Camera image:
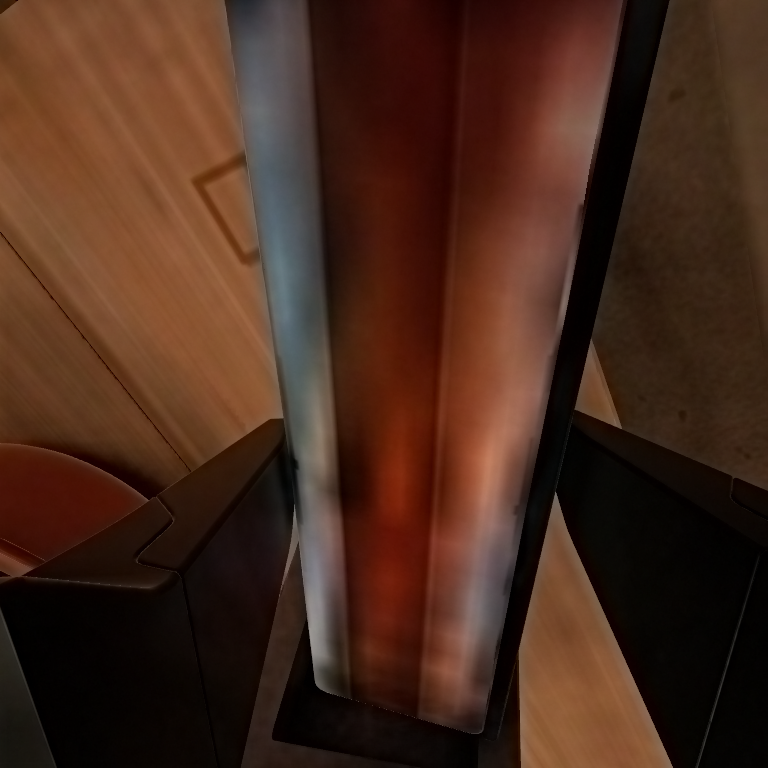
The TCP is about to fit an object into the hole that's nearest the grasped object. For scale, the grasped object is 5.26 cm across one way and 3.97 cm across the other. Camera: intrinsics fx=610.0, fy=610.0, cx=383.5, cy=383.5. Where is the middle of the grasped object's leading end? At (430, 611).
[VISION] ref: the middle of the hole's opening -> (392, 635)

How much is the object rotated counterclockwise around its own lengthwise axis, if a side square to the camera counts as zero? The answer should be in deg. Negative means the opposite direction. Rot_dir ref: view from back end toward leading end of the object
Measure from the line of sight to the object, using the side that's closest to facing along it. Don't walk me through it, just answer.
-9
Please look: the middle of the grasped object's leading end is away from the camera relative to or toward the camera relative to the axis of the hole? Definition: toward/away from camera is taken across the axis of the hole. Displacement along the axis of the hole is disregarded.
away
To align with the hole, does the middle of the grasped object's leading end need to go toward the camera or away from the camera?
toward
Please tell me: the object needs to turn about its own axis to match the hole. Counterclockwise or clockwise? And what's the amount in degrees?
counterclockwise, 7°
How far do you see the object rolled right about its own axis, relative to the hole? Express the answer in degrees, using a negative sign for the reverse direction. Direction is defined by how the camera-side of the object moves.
-7
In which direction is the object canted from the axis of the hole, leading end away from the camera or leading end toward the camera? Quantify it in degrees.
away, 1°
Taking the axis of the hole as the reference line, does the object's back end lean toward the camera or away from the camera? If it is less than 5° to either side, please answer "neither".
neither
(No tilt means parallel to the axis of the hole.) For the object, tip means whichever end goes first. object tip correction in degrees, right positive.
-2
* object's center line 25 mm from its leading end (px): (435, 545)
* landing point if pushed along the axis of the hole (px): (429, 618)
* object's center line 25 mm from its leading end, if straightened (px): (438, 543)
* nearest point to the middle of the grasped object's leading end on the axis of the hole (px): (392, 628)
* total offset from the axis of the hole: 10.5 mm
